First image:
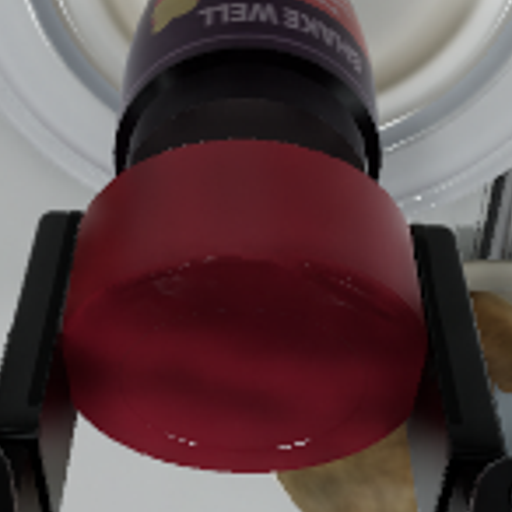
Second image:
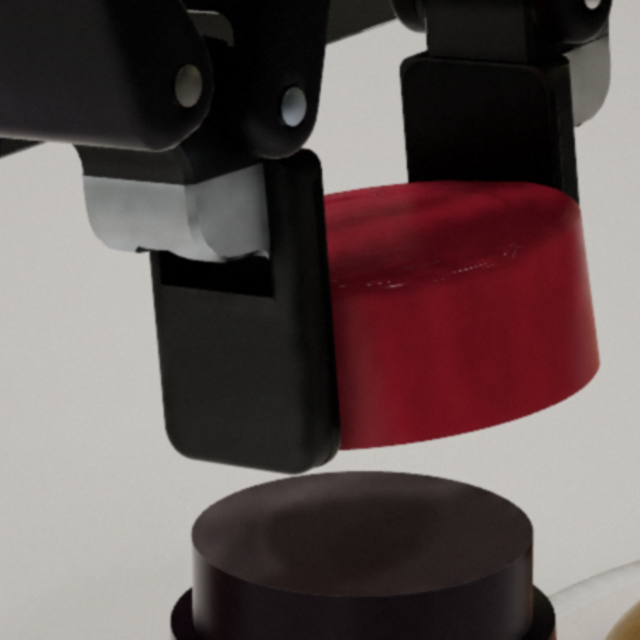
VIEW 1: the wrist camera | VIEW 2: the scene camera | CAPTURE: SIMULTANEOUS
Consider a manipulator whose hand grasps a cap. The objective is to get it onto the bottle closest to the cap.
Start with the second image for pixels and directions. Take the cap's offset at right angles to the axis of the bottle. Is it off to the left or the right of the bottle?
right
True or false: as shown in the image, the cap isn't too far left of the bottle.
True
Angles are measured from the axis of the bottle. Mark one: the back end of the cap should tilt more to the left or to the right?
right
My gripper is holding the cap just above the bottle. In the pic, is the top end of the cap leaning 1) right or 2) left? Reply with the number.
2
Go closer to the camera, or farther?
Farther.
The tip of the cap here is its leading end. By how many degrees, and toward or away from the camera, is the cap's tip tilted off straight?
5 degrees, toward the camera.
